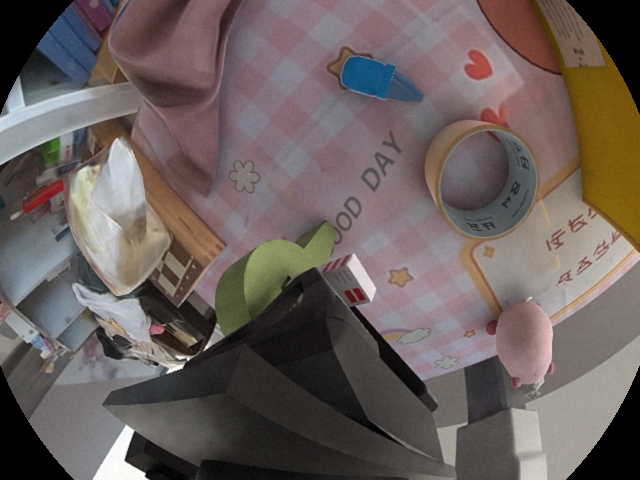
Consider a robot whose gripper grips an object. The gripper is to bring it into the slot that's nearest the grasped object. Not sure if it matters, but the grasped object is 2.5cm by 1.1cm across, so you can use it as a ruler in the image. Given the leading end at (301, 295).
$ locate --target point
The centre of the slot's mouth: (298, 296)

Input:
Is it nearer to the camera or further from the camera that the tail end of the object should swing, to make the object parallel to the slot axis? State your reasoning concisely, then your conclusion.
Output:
Leading end at (301, 295)
30 mm back along its center line: (338, 284)
If it were straight, that would be at (339, 279)
The difference has a component of 2.7 px nearer to the camera
At about 0.93 px/mm, that's 2.7 / 0.93 = 2.9 mm
Its tail end leans asin(2.9 / 30) = 6° that way, so its leading end points further from the camera
=> Further
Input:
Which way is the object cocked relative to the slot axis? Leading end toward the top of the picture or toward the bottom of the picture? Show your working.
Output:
Leading end at (301, 295)
30 mm back along its center line: (338, 284)
If it were straight, that would be at (339, 279)
The difference has a component of 5.0 px toward the bottom of the picture
At about 1.82 px/mm, that's 5.0 / 1.82 = 2.7 mm
Its tail end leans asin(2.7 / 30) = 5° that way, so its leading end points toward the top of the picture
=> Up
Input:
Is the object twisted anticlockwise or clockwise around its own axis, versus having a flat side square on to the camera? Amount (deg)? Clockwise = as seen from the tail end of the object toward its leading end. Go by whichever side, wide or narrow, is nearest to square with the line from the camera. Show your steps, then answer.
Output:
Across its leading end, its midline runs from (289, 279) to (312, 309)
Square to the camera, that would run from (296, 275) to (306, 314)
So it's rolled about 30° anticlockwise
=> 30° anticlockwise
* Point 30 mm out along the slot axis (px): (336, 280)
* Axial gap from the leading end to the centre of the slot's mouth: 2.8 mm
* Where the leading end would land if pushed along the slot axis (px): (298, 296)
